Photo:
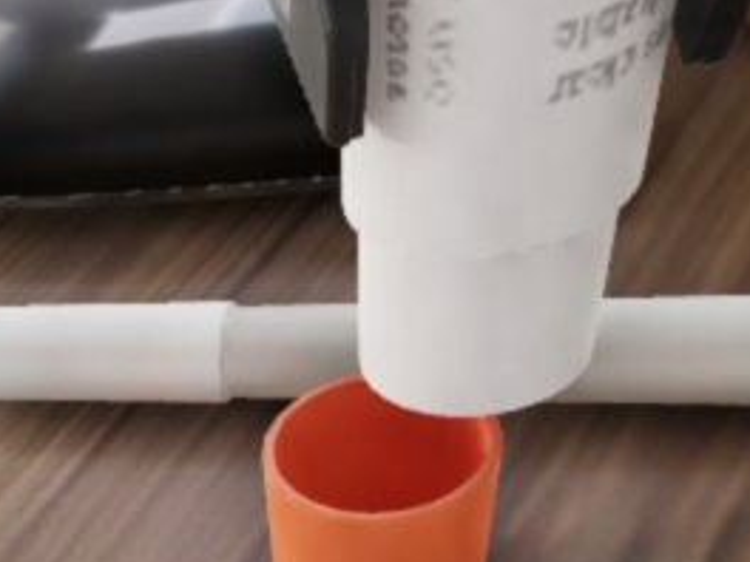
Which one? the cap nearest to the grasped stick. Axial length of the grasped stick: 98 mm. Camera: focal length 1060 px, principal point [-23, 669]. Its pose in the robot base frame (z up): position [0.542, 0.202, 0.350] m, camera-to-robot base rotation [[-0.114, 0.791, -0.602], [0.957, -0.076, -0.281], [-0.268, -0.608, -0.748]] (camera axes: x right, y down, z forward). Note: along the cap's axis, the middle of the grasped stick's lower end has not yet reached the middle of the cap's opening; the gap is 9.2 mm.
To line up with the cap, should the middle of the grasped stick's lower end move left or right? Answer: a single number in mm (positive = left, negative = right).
+9

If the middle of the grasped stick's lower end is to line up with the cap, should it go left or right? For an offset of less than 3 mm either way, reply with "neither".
Left

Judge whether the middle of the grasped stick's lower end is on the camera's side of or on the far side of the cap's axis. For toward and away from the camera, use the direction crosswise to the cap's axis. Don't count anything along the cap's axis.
Far side

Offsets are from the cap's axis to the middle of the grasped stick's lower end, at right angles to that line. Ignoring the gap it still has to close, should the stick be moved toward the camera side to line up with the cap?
Yes

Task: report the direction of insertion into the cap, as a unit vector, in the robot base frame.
[0.00, 0.00, -1.00]

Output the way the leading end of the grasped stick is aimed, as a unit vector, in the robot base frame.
[0.02, 0.01, -1.00]

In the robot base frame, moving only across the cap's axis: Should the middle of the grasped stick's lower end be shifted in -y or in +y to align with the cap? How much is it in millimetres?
10 mm -y

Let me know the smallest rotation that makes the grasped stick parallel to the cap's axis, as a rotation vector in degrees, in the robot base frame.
[0, 1, 0]

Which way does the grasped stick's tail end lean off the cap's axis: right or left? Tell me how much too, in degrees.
1 deg left

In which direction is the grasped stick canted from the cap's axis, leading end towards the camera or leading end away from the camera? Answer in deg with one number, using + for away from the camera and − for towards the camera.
-1
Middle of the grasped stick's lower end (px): [471, 348]
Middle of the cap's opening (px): [378, 441]
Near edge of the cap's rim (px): [371, 514]
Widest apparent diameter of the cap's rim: 218 px
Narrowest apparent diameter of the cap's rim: 134 px
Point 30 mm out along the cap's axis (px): [382, 205]
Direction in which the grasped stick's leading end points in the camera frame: [0.27, 0.63, 0.73]
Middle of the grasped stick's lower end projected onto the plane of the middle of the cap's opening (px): [465, 413]
